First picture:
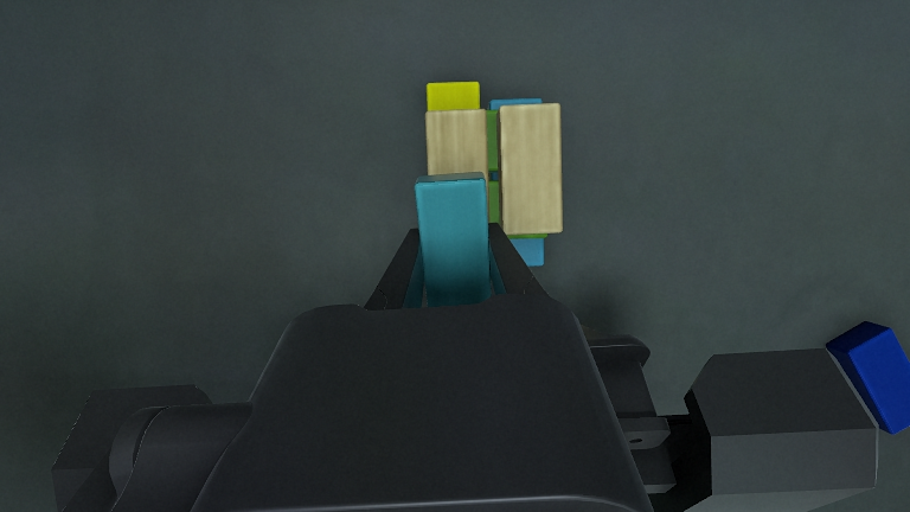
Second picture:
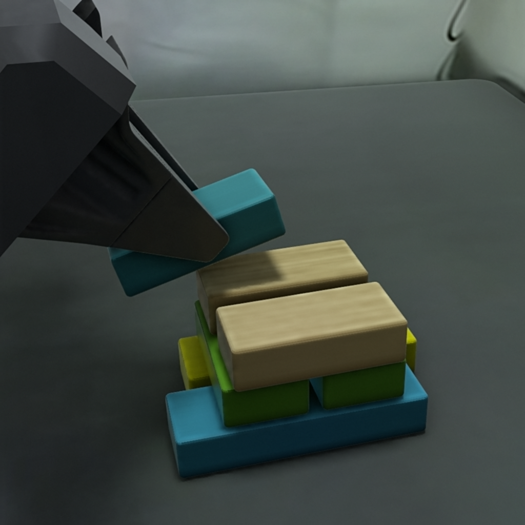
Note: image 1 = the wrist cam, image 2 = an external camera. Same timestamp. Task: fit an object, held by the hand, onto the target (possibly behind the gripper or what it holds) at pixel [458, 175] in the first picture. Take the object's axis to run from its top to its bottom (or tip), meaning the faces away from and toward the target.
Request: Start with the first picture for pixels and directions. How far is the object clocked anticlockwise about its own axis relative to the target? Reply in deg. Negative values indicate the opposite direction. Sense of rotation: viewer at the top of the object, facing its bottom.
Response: 2
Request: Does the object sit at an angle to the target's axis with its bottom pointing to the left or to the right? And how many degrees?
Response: Right, 1°
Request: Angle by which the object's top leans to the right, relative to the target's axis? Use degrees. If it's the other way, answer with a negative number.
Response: -1
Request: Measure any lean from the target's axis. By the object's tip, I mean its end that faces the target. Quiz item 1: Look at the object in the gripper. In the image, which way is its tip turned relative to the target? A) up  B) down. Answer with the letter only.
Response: A
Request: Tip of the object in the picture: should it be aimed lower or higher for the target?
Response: lower
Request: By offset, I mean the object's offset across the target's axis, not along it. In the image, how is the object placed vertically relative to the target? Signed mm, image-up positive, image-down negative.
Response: -27.0 mm
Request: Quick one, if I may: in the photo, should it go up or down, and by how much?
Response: Up, 27.0 mm
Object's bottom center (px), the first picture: (455, 239)
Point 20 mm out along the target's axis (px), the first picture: (458, 171)
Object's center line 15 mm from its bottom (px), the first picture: (455, 252)
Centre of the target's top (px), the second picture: (280, 265)
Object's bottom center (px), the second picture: (200, 250)
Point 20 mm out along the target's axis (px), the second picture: (278, 213)
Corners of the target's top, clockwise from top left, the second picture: (193, 259), (344, 237), (370, 272), (208, 298)
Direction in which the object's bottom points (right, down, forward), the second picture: [0.28, 0.82, 0.50]
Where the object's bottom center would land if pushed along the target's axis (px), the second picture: (202, 274)
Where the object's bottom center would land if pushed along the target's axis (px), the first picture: (455, 237)
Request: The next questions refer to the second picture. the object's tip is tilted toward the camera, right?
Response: no
